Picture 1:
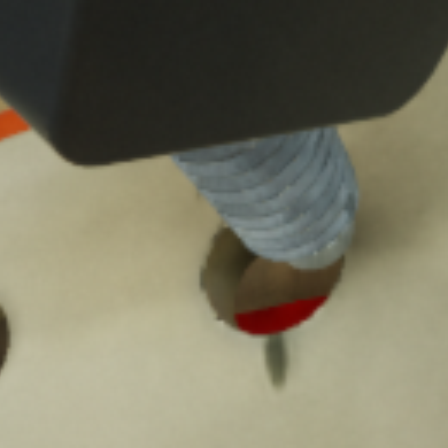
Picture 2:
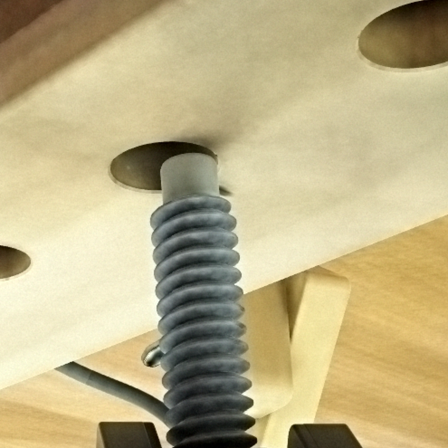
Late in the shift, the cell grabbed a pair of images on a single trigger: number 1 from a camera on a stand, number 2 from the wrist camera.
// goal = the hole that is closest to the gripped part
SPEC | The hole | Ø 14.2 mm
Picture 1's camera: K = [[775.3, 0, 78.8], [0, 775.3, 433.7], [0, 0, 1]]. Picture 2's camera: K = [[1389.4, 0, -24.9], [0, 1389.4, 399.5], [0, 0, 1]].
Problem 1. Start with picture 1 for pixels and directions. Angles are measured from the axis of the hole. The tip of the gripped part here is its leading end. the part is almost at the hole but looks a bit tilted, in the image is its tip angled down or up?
its tip is angled up.
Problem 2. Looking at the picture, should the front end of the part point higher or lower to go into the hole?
lower
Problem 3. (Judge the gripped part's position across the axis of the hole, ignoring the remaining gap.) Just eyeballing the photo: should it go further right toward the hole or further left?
It should go further left.
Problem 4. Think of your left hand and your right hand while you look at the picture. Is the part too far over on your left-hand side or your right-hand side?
It's too far over on the right-hand side.
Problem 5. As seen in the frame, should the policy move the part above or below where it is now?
Below
